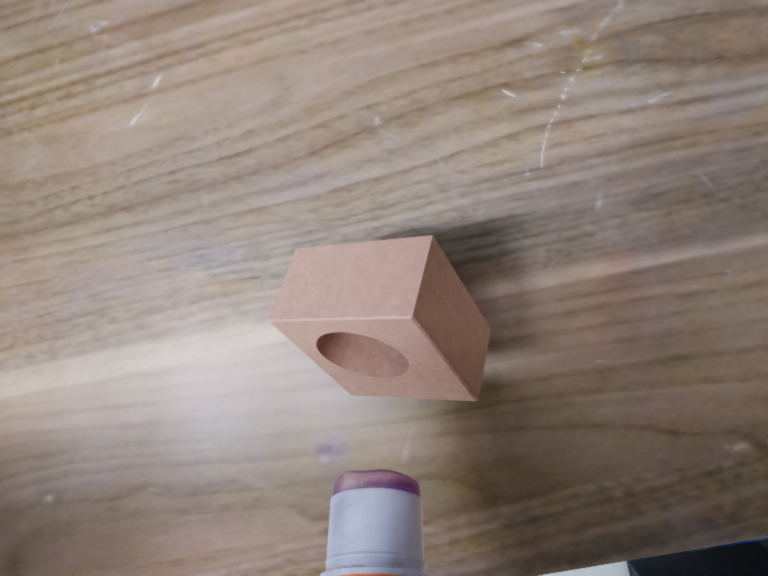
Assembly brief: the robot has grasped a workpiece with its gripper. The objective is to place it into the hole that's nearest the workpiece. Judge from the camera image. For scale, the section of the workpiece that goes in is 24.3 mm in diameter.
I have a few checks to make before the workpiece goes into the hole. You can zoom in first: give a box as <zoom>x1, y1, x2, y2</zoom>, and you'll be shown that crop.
<zoom>220, 226, 570, 576</zoom>
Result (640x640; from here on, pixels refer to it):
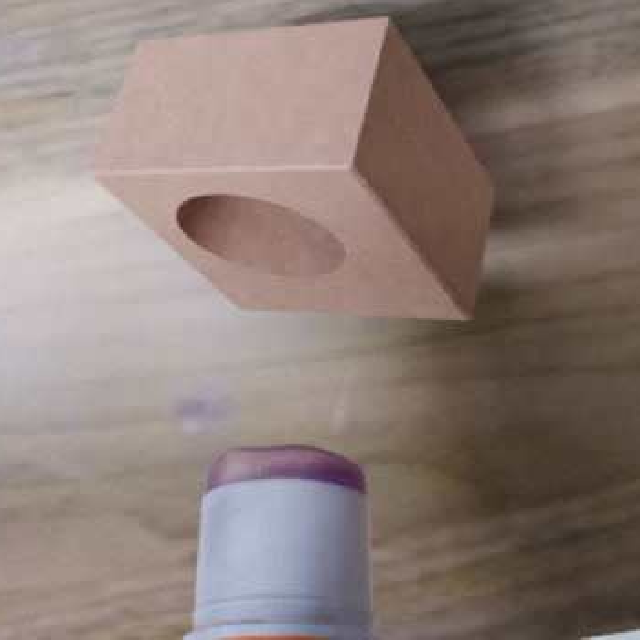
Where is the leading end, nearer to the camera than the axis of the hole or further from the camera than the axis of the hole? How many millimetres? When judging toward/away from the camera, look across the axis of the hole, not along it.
7 mm further
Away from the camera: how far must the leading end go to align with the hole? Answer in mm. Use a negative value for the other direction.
-7
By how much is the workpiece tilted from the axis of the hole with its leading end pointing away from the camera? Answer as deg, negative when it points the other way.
5.2
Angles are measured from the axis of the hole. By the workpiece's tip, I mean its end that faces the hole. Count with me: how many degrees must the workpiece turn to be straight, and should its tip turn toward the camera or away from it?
5.2 degrees, toward the camera.
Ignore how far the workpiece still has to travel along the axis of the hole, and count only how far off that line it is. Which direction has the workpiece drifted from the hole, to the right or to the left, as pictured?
It has drifted to the right.
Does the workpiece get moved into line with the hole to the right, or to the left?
left
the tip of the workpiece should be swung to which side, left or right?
right
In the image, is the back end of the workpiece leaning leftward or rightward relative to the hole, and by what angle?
Rightward, 12.7°
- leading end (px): (285, 463)
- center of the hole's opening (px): (260, 238)
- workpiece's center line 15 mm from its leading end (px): (283, 570)
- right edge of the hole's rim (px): (345, 261)
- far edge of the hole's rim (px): (254, 270)
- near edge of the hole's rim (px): (266, 201)
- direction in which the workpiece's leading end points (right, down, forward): [0.01, -0.82, 0.57]
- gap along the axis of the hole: 31 mm
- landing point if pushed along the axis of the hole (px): (332, 274)
